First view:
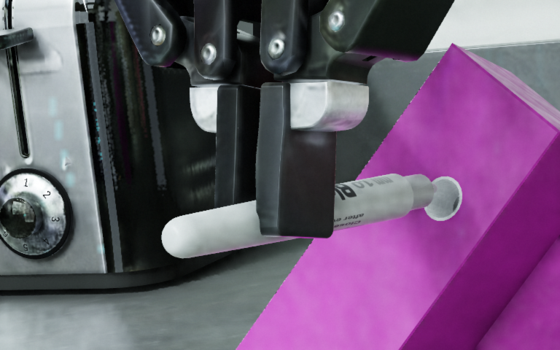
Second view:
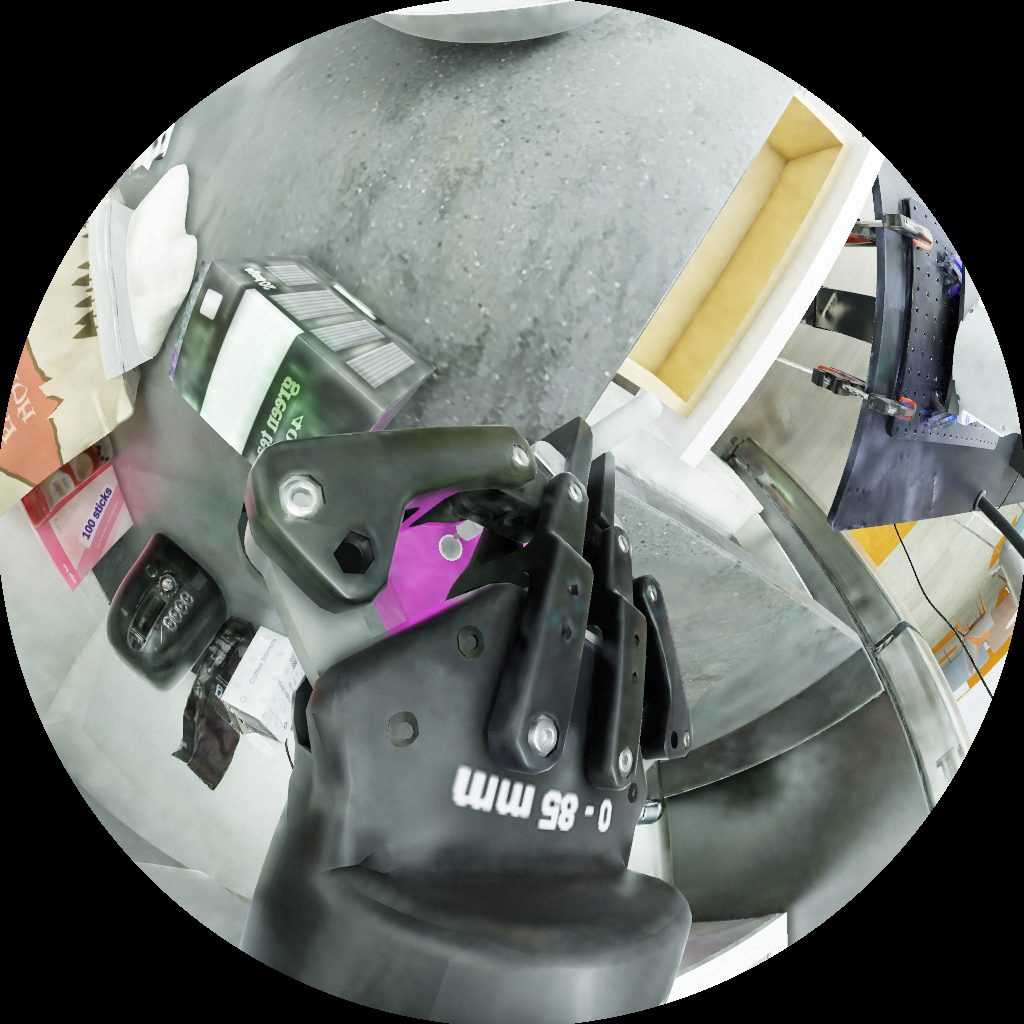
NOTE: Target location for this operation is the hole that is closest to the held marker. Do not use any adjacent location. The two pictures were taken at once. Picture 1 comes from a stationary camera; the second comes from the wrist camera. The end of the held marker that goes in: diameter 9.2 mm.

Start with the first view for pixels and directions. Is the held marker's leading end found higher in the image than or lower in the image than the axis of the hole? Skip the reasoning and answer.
Higher

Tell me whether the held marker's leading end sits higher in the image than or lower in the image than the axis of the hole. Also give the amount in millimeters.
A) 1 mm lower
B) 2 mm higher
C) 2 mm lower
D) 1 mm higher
B

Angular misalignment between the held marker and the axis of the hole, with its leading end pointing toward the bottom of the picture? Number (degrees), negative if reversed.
-18

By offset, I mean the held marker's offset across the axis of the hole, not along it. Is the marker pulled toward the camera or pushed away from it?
pulled

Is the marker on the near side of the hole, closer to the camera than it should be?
Yes
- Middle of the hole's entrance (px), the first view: [442, 198]
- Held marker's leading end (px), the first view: [435, 188]
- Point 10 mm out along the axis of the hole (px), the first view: [423, 191]
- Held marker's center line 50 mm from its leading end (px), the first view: [317, 210]
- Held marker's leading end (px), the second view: [454, 538]
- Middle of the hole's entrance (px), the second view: [450, 547]
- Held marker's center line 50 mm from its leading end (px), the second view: [539, 479]
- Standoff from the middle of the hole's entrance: 11 mm
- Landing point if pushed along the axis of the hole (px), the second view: [442, 543]
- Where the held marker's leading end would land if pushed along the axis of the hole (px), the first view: [456, 195]
